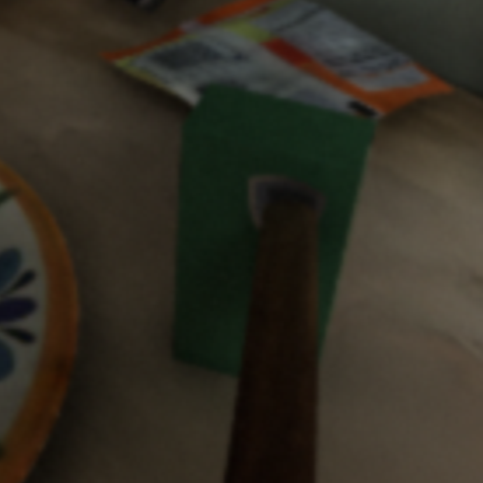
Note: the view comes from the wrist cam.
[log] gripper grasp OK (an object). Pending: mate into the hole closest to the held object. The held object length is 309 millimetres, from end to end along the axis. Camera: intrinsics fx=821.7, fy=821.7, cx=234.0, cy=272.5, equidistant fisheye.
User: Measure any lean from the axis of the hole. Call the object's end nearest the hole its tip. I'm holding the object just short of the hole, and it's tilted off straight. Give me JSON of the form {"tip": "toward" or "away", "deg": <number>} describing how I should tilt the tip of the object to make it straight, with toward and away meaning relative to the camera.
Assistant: {"tip": "toward", "deg": 13}
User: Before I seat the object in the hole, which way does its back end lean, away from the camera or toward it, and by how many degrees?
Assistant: Toward the camera, by 13 degrees.
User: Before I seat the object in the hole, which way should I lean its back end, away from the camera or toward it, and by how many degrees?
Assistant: Away from the camera, by 13 degrees.
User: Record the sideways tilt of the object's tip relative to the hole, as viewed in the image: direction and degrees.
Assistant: Left, 8°
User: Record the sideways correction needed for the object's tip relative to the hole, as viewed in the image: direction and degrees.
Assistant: Right, 8°
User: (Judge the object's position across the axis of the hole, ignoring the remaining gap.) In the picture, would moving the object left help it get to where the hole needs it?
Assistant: Yes
